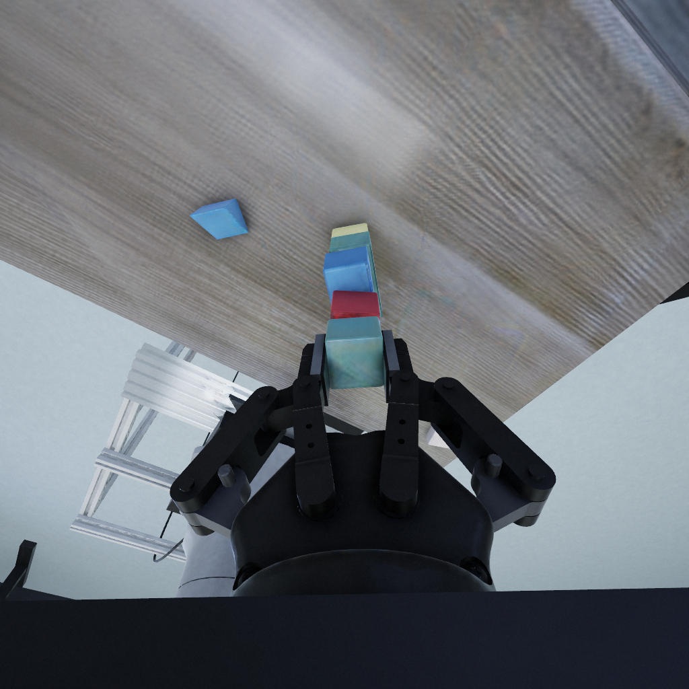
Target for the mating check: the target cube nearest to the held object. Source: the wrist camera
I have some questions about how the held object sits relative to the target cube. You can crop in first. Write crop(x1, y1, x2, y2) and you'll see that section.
crop(310, 270, 420, 380)
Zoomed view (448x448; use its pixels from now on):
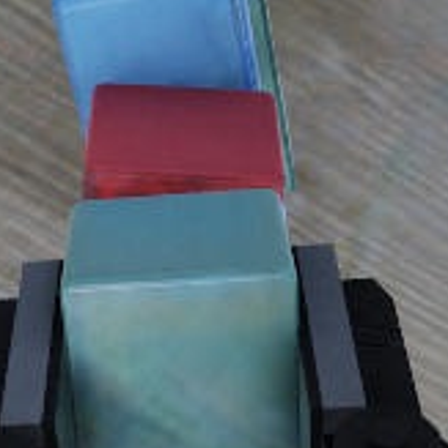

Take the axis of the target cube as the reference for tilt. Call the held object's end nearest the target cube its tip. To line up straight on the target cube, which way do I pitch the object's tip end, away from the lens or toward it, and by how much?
Toward the lens, 8°

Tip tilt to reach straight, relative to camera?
8° toward the camera.

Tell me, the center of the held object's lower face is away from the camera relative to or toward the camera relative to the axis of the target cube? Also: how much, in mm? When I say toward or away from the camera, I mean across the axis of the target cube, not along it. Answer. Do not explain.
away, 0.3 mm

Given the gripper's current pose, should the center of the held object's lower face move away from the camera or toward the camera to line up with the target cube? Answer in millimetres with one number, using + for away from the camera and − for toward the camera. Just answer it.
-0.3

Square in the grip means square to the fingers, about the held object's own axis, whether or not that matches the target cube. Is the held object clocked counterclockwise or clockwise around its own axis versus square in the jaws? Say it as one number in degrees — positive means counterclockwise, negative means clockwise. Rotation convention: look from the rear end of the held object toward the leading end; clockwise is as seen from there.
0

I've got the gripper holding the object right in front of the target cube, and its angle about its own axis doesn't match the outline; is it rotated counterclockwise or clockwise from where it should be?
It's rotated 7° counterclockwise from where it should be.

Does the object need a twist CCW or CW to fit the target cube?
It needs a 7° twist CW.
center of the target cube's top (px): [178, 258]
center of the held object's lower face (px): [180, 288]
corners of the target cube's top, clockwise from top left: [85, 167], [284, 178], [264, 342], [79, 332]
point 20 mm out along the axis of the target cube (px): [178, 335]
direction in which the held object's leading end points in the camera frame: [0.02, -0.44, 0.90]
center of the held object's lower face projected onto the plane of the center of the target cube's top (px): [180, 260]
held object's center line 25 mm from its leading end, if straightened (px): [180, 393]
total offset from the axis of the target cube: 0.4 mm
